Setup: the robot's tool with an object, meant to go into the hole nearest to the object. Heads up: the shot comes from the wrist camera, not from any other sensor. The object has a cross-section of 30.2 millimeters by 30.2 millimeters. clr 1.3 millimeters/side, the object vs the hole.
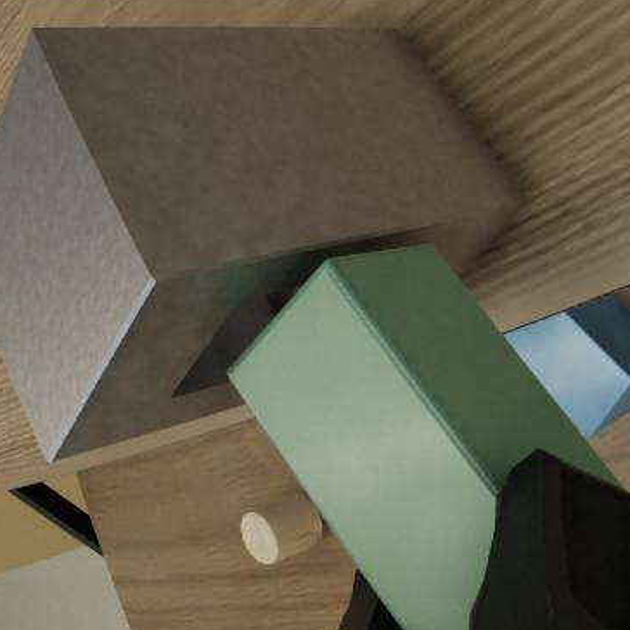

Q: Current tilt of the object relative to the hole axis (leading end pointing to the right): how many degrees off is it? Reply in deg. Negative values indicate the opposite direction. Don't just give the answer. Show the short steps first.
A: Leading end at (328, 305)
30 mm back along its center line: (433, 450)
If it were straight, that would be at (423, 456)
The difference has a component of 12.3 px to the right
At about 6.31 px/mm, that's 12.3 / 6.31 = 1.9 mm
Its back end leans asin(1.9 / 30) = 4° that way, so its leading end points to the left
Answer: -4
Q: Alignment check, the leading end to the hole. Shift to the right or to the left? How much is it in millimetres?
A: 10.5 mm left
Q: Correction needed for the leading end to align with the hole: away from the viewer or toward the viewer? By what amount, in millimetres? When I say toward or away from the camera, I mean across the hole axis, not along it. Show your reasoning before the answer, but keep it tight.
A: Leading end at (328, 305), hole at (275, 334)
Gap along the axis ≈ 4.0 mm
Pushed straight in, it lands at (316, 287)
Its miss has a component of 19.7 px toward the viewer
Scale that way ≈ 1.89 px/mm
Offset = 19.7 / 1.89 = 10.4 mm
Answer: 10.4 mm away
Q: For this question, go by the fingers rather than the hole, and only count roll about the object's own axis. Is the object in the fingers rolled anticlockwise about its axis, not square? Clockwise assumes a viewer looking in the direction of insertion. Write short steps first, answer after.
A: Across its leading end, its midline runs from (280, 358) to (382, 247)
Square in the fingers, that would run from (290, 354) to (371, 250)
So it's rolled about 10° clockwise
Answer: No
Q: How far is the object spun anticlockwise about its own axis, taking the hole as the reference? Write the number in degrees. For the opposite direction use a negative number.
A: -11
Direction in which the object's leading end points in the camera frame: [-0.56, -0.71, 0.42]
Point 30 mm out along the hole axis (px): (360, 477)
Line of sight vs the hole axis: 71°
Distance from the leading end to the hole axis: 14.8 mm
